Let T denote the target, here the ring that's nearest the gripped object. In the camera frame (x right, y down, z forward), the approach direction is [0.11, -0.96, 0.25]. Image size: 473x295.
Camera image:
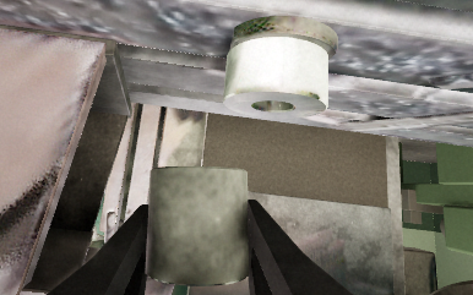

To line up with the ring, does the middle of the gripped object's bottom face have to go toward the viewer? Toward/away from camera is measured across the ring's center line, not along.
no
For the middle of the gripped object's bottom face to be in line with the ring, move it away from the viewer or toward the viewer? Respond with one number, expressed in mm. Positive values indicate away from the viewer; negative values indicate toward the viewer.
11
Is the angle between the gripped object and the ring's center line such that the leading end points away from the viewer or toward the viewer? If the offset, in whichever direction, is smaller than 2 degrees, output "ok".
ok
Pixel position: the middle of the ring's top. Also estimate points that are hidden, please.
(273, 106)
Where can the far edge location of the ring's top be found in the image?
(267, 118)
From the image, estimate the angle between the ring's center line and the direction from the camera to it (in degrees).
75 degrees
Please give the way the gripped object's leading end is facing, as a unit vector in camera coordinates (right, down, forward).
[0.02, -0.96, 0.26]
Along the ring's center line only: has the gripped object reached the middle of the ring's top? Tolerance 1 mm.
no
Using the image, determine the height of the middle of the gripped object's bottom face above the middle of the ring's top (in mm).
28 mm
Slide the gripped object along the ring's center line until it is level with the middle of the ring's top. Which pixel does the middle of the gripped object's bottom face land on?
(207, 94)
